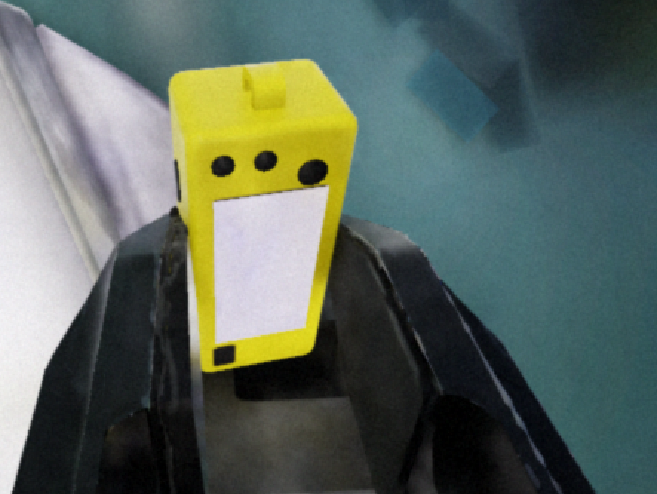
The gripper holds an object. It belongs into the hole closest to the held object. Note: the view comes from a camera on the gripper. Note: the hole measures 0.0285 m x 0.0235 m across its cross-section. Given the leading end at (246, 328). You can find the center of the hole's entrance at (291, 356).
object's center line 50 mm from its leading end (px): (255, 149)
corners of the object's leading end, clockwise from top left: (185, 304), (286, 287), (313, 355), (200, 377)
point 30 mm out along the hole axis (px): (303, 260)
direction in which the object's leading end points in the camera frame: [0.00, 0.73, 0.68]
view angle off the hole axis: 40°
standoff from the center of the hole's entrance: 8 mm
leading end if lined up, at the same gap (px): (294, 332)
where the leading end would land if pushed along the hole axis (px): (245, 352)
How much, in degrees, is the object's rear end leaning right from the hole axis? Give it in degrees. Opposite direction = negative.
1
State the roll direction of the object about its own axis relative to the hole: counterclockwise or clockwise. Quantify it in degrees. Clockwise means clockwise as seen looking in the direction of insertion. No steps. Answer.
counterclockwise, 9°
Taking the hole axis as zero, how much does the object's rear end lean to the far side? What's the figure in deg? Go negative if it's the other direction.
-7
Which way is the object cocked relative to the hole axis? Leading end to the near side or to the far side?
far side
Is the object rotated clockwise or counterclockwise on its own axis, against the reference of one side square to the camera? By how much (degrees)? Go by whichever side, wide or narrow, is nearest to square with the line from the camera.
counterclockwise, 16°
